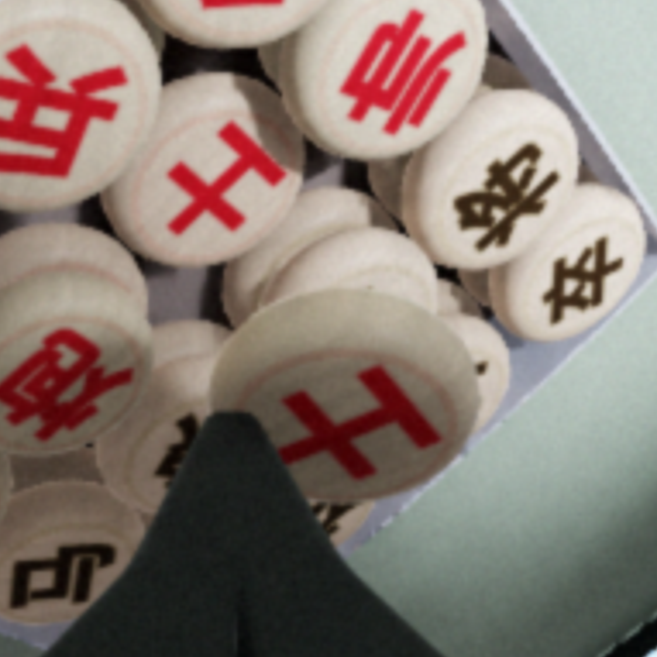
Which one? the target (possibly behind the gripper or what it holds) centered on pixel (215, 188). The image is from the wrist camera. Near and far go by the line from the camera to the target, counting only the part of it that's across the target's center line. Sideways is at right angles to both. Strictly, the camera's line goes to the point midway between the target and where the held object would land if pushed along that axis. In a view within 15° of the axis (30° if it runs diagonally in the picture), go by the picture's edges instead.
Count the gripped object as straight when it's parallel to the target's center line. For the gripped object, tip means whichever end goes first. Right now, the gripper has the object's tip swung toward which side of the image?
Right
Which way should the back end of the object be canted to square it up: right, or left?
It should be canted right.
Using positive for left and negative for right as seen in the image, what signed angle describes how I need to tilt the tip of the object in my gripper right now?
24°
